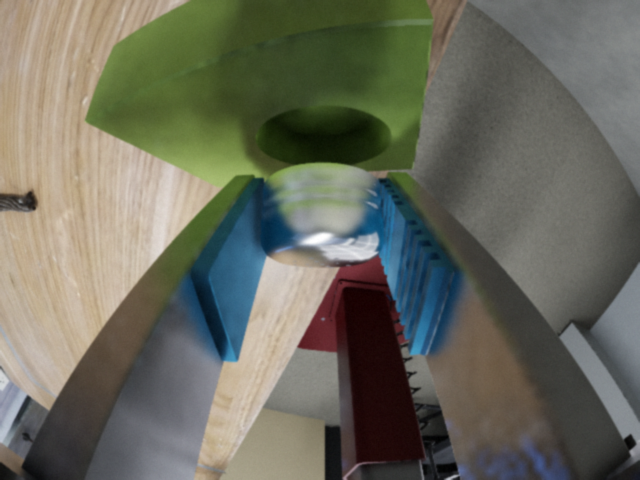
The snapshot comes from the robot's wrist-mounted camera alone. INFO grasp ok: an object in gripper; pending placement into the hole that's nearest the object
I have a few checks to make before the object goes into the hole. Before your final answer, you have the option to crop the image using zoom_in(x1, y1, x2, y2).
zoom_in(180, 30, 460, 310)
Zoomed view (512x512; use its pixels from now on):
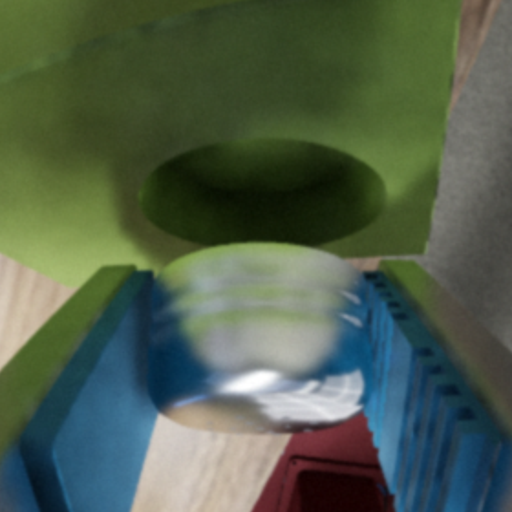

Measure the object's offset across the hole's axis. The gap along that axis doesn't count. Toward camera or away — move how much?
6 mm toward the camera.

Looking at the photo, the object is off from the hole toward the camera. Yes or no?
No

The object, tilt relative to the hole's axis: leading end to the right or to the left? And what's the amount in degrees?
0.4° right

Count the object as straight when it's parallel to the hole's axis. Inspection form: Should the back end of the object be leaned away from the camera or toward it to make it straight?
The back end should be leaned 7.0° away from the camera.

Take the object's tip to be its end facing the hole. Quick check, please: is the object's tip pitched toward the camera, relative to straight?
No
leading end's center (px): [260, 294]
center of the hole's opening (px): [263, 206]
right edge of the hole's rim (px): [385, 208]
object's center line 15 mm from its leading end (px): [260, 387]

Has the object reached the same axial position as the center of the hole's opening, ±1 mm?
no
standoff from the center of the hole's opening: 13 mm
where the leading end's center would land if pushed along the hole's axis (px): [259, 221]
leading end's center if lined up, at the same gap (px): [264, 283]
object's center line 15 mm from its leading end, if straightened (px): [261, 389]
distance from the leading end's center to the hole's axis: 6 mm
